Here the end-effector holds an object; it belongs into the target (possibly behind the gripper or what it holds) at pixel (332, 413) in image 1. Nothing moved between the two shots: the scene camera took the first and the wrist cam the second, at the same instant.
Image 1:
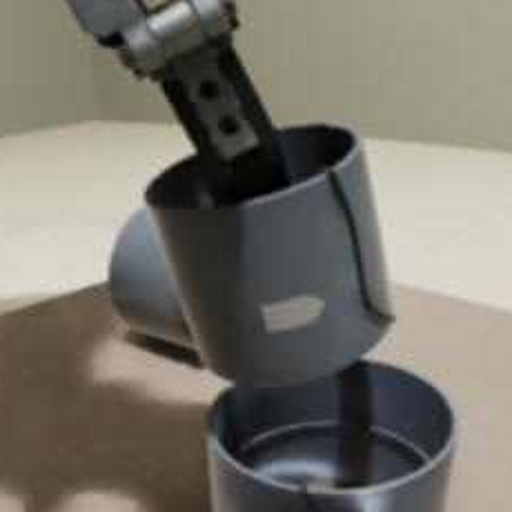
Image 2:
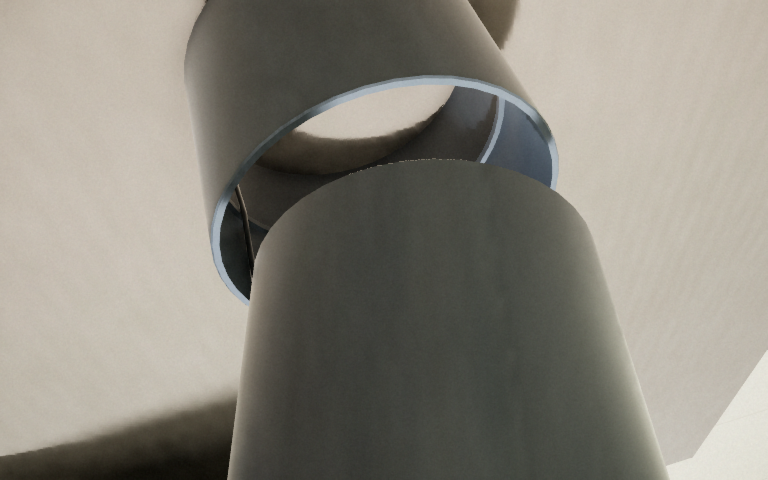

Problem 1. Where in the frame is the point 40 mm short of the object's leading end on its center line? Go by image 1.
(269, 222)

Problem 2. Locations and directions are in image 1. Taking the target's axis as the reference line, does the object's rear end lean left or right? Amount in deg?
Left, 12°

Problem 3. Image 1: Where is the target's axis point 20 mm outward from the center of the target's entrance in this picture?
(334, 364)

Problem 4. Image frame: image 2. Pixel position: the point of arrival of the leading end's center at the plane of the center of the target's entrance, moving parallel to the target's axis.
(385, 183)

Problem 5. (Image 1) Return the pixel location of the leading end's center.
(297, 325)

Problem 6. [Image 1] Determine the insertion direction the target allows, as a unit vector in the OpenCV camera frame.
[0.07, 0.95, 0.29]

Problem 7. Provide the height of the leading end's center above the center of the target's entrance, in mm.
30.4 mm

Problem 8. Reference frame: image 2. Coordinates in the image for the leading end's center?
(425, 284)

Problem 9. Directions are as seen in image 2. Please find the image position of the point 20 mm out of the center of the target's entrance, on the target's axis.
(416, 286)

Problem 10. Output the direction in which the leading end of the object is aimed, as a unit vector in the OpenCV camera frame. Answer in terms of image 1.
[0.29, 0.88, 0.38]

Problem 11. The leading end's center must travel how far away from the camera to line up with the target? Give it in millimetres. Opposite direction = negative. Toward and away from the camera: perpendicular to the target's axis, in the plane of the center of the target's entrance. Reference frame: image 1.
-8.9

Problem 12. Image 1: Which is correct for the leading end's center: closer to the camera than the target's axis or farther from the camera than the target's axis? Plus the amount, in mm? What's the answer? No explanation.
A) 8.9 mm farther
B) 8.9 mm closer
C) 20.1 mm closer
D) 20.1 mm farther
A

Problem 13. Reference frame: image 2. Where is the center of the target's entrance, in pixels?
(392, 225)

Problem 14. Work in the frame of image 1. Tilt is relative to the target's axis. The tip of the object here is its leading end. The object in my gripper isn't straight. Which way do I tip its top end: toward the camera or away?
Away from the camera.

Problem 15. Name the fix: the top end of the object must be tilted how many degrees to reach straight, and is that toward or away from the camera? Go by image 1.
8 degrees away from the camera

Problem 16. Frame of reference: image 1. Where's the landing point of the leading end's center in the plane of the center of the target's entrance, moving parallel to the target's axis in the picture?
(297, 400)

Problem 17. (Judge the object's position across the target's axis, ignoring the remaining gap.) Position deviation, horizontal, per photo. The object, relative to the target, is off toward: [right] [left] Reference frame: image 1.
Left

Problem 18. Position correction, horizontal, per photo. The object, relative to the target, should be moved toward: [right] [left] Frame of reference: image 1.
Right

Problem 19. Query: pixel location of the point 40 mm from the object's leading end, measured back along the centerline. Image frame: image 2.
(441, 466)
